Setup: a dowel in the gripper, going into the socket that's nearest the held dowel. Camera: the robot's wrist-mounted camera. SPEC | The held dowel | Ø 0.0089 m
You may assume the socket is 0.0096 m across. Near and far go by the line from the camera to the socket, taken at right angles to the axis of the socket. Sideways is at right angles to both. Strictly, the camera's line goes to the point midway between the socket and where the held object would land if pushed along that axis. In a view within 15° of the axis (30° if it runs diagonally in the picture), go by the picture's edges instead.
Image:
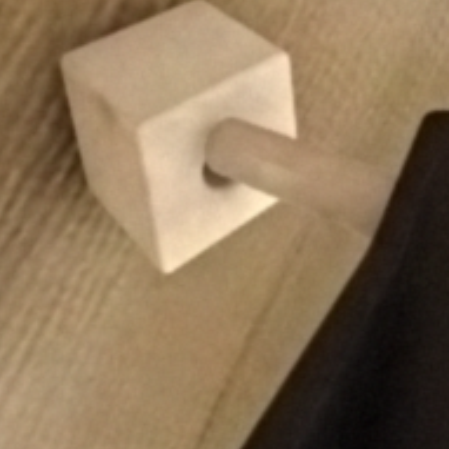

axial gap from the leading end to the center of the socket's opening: 1.4 mm
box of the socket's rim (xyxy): [204, 134, 256, 191]
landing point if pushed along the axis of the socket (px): [219, 140]
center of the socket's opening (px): [231, 163]
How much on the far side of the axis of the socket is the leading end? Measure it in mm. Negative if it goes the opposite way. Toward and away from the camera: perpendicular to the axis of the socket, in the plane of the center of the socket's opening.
-5.6
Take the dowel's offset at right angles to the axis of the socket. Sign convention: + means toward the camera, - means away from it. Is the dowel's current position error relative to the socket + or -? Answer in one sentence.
The error is +.
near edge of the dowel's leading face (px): [209, 131]
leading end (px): [224, 144]
